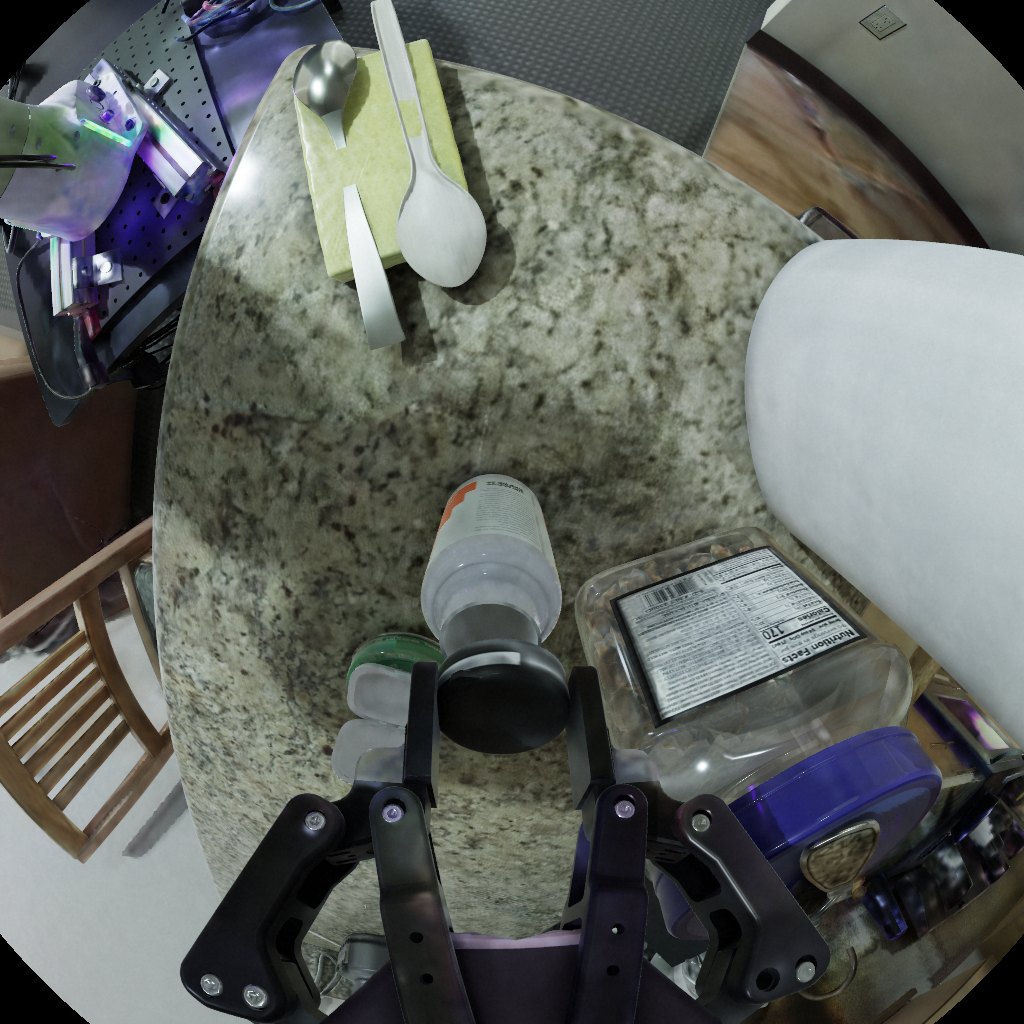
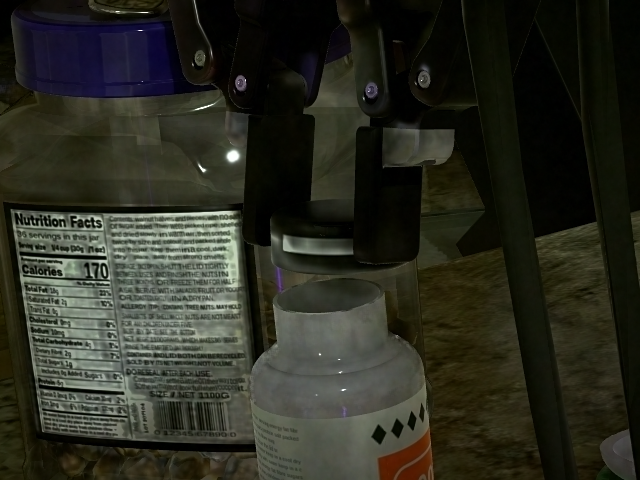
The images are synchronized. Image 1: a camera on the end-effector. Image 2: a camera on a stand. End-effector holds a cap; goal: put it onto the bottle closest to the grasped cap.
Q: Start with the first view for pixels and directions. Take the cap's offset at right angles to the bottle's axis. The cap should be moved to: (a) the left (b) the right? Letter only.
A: a
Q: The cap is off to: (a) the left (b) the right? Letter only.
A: b
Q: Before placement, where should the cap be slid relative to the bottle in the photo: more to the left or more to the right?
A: It should be slid more to the left.
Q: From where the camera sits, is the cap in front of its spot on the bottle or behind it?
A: behind
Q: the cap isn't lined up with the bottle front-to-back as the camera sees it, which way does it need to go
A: forward, toward the camera
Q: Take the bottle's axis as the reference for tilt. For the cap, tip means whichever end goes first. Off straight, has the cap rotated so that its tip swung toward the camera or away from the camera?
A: Toward the camera
